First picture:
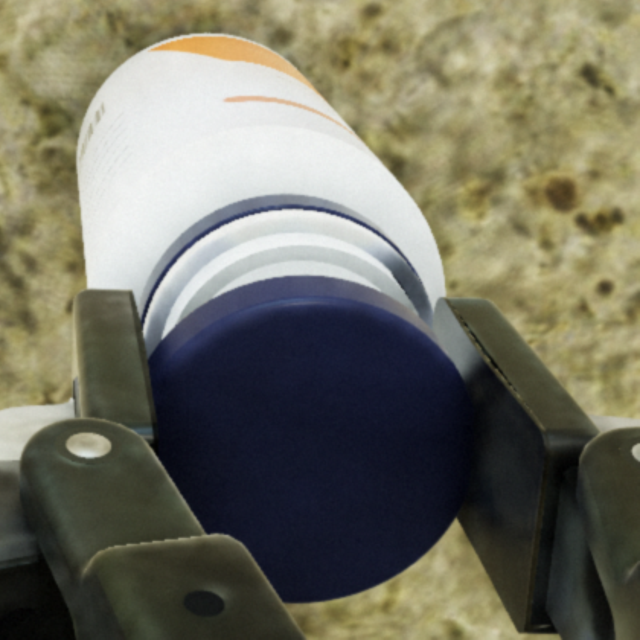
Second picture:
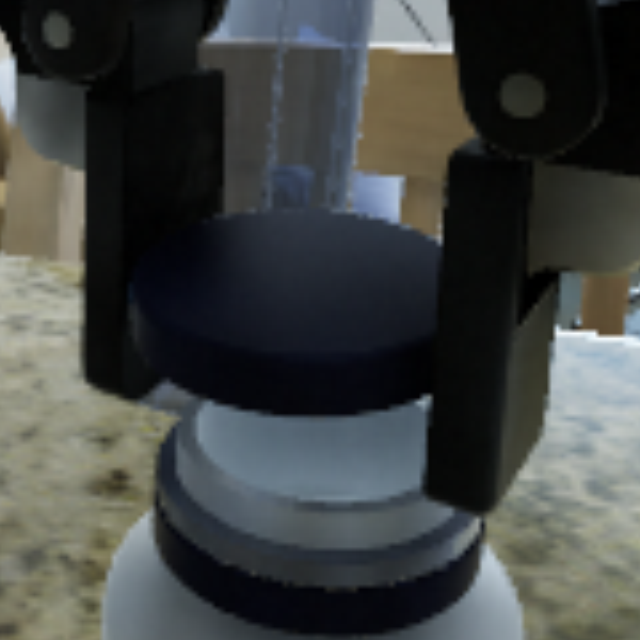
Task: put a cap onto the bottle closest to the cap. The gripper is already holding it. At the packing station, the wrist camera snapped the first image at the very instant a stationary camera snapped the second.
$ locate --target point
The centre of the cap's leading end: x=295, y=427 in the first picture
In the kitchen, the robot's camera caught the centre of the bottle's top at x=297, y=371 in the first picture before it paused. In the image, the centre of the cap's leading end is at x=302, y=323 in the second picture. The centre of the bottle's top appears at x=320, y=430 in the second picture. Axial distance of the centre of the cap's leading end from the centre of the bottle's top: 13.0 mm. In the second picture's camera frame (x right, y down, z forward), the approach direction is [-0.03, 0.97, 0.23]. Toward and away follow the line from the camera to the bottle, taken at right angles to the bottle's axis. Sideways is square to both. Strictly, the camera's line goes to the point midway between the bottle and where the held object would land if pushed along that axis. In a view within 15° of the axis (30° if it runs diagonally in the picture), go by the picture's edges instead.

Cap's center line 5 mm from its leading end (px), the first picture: x=302, y=452
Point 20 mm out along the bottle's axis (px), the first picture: x=330, y=449
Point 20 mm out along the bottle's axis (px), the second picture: x=330, y=267
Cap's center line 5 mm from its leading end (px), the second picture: x=303, y=283
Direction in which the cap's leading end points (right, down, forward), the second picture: [0.01, 0.96, 0.29]
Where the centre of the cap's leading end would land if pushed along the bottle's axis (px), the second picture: x=296, y=427
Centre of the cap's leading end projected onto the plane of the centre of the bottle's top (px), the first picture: x=276, y=379

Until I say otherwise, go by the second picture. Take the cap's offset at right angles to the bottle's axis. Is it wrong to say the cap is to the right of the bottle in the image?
Yes

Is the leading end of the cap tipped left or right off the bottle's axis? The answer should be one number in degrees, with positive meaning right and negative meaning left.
2.0

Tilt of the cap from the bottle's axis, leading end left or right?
Right

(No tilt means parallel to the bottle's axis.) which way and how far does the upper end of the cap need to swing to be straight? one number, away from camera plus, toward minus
+4.4°

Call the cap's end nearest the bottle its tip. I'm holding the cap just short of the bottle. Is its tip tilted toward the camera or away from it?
Away from the camera.
